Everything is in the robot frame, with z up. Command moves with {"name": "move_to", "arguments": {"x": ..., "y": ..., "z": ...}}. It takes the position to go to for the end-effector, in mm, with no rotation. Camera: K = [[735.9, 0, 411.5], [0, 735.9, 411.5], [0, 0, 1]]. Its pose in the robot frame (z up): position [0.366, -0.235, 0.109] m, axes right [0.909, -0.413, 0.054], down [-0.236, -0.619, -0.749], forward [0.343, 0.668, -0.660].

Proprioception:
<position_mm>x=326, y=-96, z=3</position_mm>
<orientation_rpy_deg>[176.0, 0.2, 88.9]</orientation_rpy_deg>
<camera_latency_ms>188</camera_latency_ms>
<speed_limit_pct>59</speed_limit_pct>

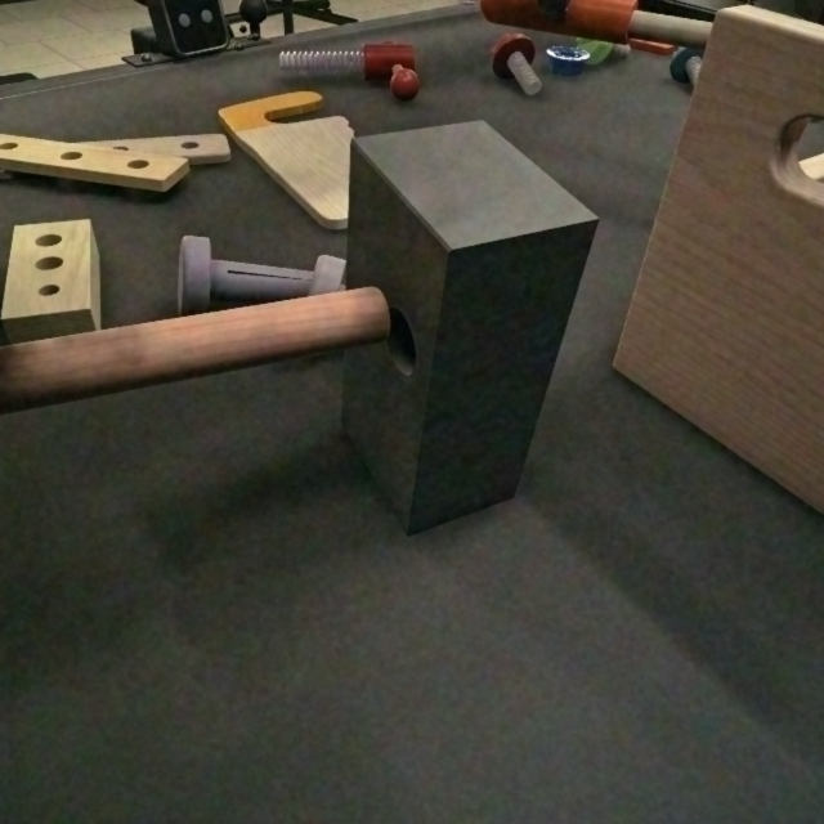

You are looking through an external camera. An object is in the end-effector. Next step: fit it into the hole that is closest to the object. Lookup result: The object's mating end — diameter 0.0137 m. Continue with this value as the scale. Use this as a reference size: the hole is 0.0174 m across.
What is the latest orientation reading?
[176.0, 0.2, 88.9]
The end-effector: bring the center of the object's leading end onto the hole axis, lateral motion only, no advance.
{"name": "move_to", "arguments": {"x": 326, "y": -96, "z": -7}}
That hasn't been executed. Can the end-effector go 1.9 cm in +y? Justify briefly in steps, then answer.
Now at x=326, y=-96, z=3
Move by x=0, y=19, z=0
x: 326 + 0 = 326
y: -96 + 19 = -77
z: 3 + 0 = 3
So: {"name": "move_to", "arguments": {"x": 326, "y": -77, "z": 3}}
